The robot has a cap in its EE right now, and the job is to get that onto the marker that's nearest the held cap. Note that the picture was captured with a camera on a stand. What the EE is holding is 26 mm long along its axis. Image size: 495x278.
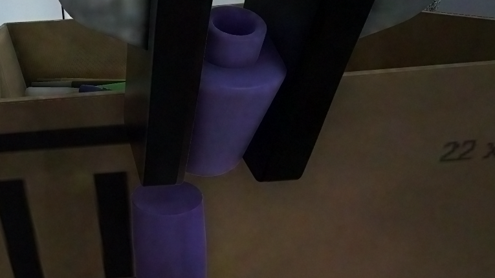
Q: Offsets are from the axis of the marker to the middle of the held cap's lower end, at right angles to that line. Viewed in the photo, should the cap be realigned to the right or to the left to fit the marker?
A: Left
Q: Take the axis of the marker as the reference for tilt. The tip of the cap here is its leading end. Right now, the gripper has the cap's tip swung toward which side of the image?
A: Left
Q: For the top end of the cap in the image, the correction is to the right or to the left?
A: left
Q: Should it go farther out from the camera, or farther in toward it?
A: Farther out from the camera, 7.1 mm.
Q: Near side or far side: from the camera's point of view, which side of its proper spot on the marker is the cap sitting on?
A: Near side
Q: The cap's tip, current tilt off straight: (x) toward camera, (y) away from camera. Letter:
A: y
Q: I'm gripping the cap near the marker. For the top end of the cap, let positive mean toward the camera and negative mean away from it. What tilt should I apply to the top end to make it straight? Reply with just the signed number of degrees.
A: -24
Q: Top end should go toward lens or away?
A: away
